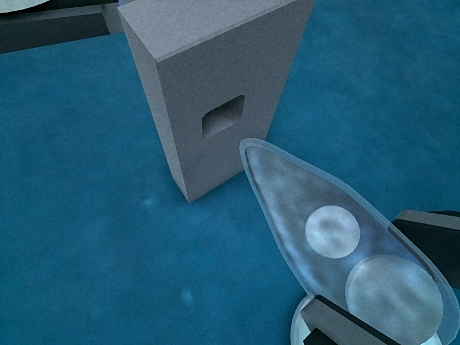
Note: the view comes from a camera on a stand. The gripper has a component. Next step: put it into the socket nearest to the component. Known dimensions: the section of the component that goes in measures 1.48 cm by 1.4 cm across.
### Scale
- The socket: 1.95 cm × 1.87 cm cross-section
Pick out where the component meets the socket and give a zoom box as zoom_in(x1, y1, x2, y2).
zoom_in(170, 20, 410, 260)
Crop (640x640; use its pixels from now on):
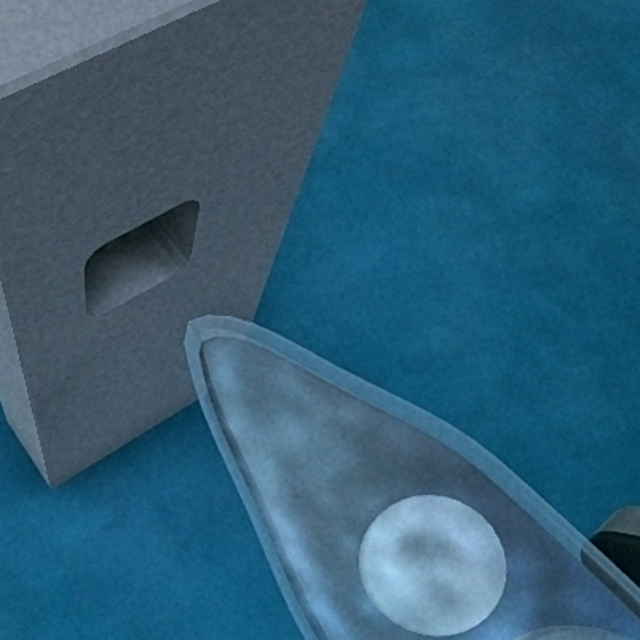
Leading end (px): (196, 329)
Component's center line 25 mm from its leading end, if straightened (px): (306, 471)
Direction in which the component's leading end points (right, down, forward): [-0.61, -0.73, 0.29]
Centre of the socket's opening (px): (141, 261)
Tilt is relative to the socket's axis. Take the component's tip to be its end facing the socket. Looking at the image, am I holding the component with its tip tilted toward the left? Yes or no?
Yes
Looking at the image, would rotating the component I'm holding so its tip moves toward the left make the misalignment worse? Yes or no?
Yes
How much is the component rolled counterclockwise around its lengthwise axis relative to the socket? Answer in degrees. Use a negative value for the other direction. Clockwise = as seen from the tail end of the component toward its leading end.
19
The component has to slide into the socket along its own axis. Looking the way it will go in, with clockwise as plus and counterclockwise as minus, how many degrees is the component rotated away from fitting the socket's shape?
-19°
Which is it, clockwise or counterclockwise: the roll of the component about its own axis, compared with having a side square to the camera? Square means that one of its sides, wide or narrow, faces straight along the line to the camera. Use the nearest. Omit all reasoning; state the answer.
Clockwise
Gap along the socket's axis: 13.8 mm
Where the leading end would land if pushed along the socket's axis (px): (142, 259)
